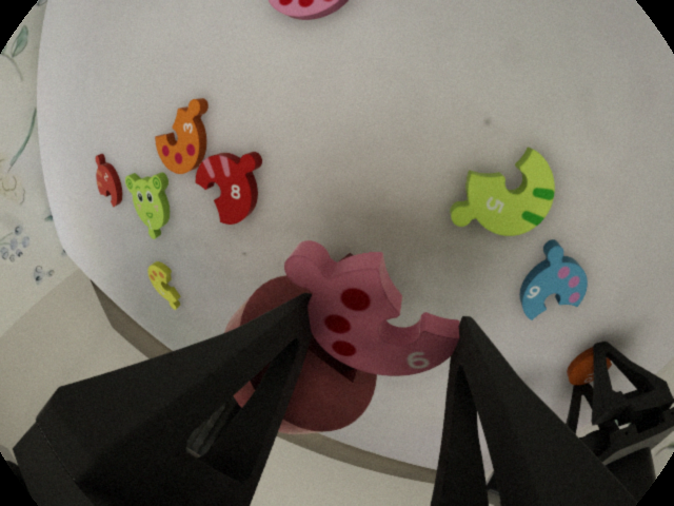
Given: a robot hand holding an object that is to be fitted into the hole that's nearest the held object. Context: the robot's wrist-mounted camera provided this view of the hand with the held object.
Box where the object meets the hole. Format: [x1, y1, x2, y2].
[200, 196, 510, 506]
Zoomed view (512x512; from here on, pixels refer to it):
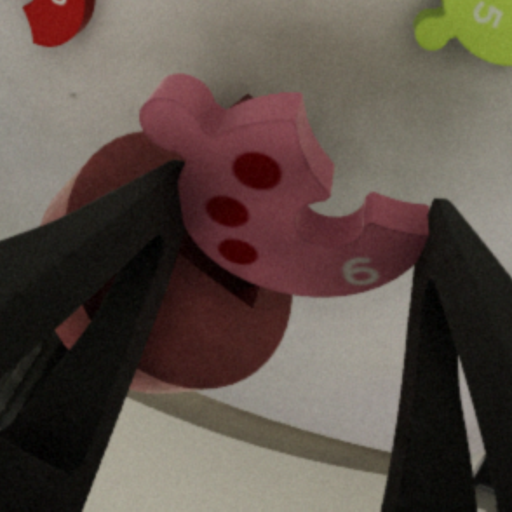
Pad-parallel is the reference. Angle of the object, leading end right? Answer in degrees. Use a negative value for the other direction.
-43
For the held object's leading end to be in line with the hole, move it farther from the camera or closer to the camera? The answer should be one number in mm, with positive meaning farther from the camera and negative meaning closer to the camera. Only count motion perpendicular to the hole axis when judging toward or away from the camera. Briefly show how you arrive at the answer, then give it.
Leading end at [223, 251], hole at [197, 250]
Gap along the axis ≈ 14.3 mm
Pushed straight in, it lands at [187, 268]
Its miss has a component of 17.3 px closer to the camera
Scale that way ≈ 2.97 px/mm
Offset = 17.3 / 2.97 = 5.8 mm
Final answer: 5.8
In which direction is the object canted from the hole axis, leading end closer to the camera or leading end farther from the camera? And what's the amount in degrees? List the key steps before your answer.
Leading end at [223, 251]
30 mm back along its center line: [326, 199]
If it were straight, that would be at [325, 198]
The difference has a component of 0.4 px closer to the camera
At about 2.76 px/mm, that's 0.4 / 2.76 = 0.1 mm
Its rear end leans asin(0.1 / 30) = 0° that way
Final answer: 0°
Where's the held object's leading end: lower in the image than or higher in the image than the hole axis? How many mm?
Lower, 3.2 mm
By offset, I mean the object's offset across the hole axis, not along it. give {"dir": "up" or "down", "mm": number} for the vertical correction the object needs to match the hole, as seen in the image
{"dir": "up", "mm": 3.2}
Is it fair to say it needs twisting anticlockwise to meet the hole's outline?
No
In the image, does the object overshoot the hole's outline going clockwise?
No.
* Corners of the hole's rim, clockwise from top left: [139, 184], [261, 283], [253, 308], [123, 208]
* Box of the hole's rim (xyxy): [123, 184, 261, 308]
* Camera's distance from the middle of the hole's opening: 11.7 cm
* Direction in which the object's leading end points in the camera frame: [-0.63, 0.53, 0.56]
